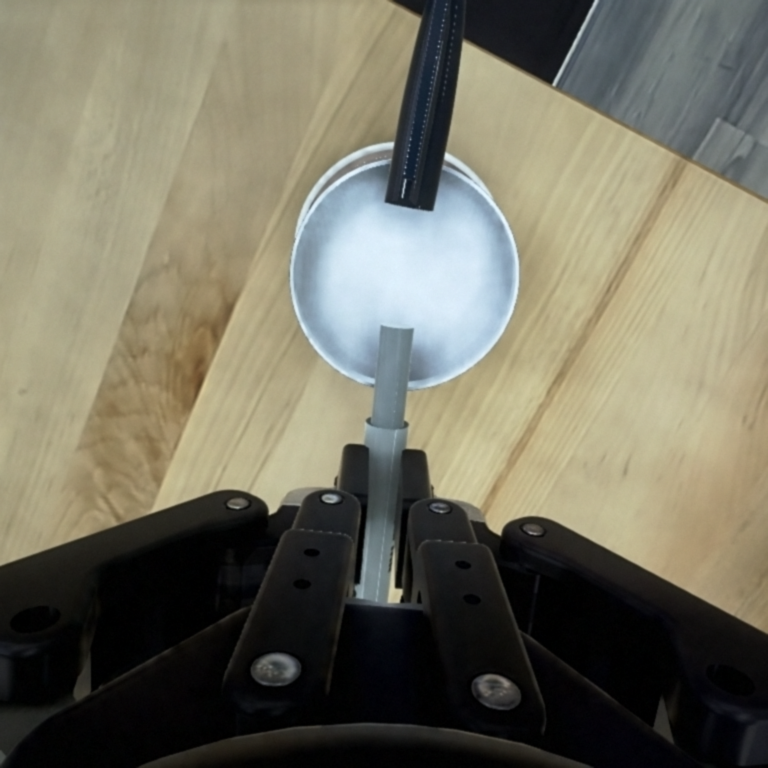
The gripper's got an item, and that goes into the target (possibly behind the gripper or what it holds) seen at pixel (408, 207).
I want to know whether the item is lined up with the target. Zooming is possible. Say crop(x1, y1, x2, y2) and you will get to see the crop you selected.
crop(260, 120, 600, 460)
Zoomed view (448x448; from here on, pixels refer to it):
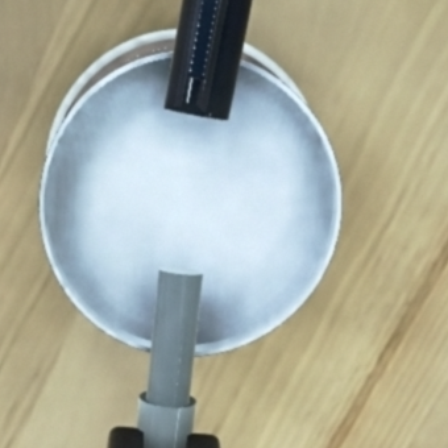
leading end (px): (180, 270)
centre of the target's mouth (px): (195, 115)
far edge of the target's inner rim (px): (195, 115)
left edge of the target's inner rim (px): (168, 110)
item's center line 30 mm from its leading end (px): (166, 414)
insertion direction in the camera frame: [0.18, -0.95, -0.26]
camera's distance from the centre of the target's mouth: 16.2 cm
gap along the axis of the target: 29.7 mm
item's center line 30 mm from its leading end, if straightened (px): (154, 410)
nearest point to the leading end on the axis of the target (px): (167, 270)
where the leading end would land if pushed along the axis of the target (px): (209, 118)
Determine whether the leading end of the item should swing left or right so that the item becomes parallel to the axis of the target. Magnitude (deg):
right, 5°
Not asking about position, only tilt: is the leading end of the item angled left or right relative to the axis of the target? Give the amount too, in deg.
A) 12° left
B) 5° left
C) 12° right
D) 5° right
B
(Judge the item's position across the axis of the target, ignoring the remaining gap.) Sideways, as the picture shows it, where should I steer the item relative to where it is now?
Further left
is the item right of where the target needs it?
yes
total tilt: 5°
